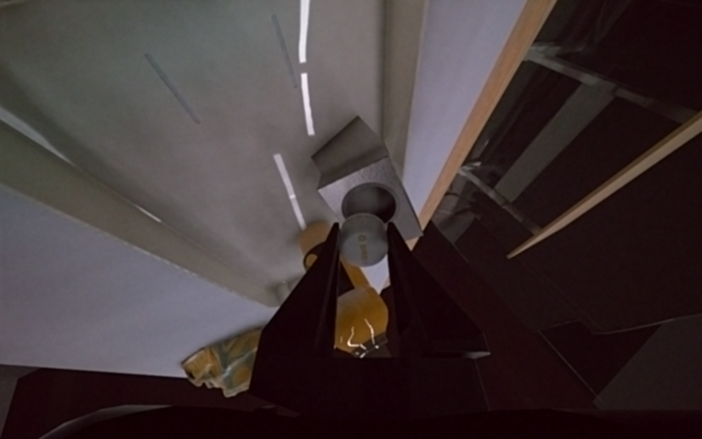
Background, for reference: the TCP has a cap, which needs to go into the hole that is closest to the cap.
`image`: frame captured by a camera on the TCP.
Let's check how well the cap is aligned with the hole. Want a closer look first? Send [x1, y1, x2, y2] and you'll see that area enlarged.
[320, 150, 440, 270]
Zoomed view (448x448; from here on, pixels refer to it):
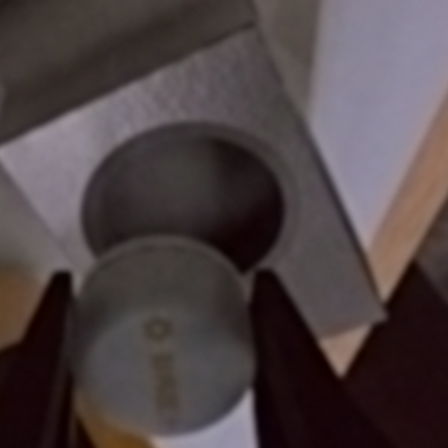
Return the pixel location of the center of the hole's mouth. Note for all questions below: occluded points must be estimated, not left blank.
[189, 218]
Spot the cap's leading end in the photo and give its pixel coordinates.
[160, 306]
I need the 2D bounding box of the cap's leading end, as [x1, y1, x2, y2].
[76, 234, 246, 371]
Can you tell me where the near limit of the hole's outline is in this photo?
[186, 135]
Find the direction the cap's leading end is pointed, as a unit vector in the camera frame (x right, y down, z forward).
[0.01, -0.54, 0.84]
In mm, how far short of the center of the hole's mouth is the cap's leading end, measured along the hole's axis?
16 mm
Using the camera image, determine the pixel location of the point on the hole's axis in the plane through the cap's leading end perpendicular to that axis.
[193, 272]
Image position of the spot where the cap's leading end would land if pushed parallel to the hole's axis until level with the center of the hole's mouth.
[159, 251]
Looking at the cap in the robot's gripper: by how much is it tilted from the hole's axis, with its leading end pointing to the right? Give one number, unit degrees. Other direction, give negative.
-1.1
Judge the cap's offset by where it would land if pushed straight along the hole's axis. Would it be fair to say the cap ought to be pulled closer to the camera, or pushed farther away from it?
pulled
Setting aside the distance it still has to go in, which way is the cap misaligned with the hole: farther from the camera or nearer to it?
Farther
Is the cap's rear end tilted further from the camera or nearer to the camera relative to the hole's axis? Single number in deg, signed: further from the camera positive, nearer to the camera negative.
-5.5
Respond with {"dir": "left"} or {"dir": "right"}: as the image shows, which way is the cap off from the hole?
{"dir": "left"}
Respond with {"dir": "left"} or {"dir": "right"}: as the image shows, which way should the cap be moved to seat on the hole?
{"dir": "right"}
